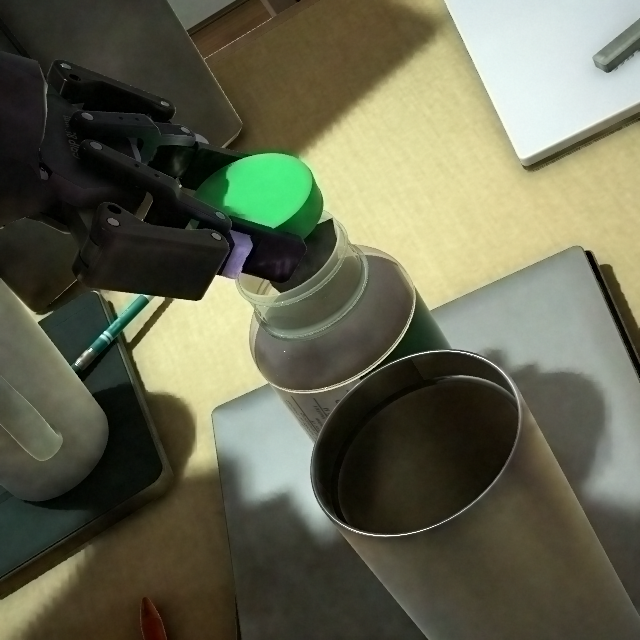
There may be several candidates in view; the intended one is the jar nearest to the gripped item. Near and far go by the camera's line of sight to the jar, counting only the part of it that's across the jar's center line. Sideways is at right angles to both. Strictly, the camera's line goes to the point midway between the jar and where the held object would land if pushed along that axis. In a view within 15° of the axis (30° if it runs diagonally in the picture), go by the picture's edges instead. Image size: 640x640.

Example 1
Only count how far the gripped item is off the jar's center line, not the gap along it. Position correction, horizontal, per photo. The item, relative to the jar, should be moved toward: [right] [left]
Right

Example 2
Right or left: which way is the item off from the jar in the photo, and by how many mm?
Left, 1.6 mm

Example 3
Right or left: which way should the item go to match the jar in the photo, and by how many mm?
Right, 1.6 mm

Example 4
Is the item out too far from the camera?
Yes

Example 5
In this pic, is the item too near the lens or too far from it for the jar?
Too far

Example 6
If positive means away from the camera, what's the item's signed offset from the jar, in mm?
+21.9 mm

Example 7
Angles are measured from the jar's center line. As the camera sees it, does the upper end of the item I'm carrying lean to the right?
Yes

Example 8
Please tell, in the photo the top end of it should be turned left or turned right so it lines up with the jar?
left

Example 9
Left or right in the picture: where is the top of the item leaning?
Right
